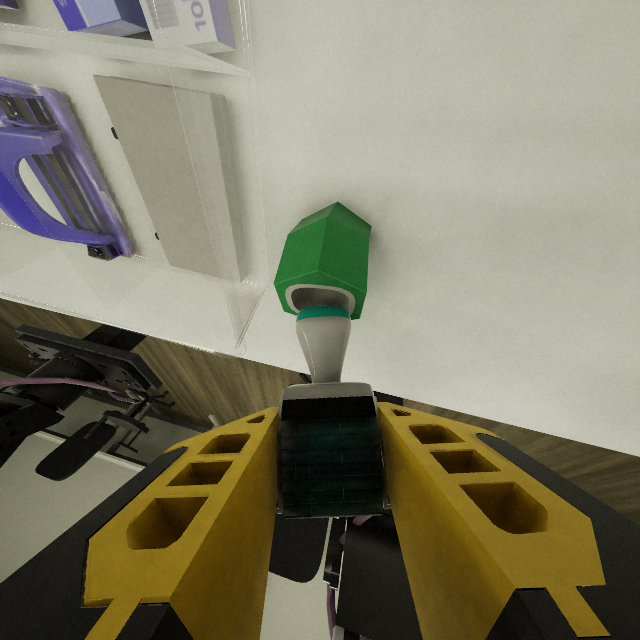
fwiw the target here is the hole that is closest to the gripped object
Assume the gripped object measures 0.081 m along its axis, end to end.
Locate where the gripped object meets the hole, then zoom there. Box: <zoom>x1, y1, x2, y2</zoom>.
<zoom>120, 210, 500, 590</zoom>
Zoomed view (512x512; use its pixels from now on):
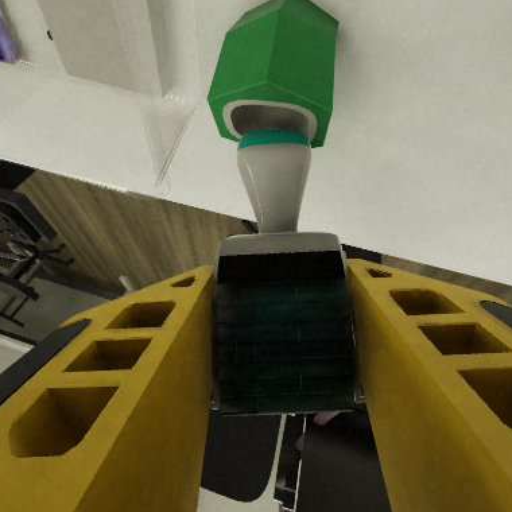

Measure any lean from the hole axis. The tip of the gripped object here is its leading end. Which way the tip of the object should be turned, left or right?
It should be turned to the right.

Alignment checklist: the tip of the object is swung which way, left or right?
left

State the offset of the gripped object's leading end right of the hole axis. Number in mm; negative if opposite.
2.1

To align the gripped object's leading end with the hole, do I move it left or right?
left

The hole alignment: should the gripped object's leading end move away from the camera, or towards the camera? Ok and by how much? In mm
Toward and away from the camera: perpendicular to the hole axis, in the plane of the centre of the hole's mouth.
towards, 4.9 mm

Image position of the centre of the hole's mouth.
(269, 125)

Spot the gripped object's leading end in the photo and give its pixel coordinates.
(273, 138)

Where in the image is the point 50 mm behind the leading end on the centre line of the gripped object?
(280, 281)

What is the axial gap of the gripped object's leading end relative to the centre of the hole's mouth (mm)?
2.2 mm

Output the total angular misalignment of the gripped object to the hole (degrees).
10 deg
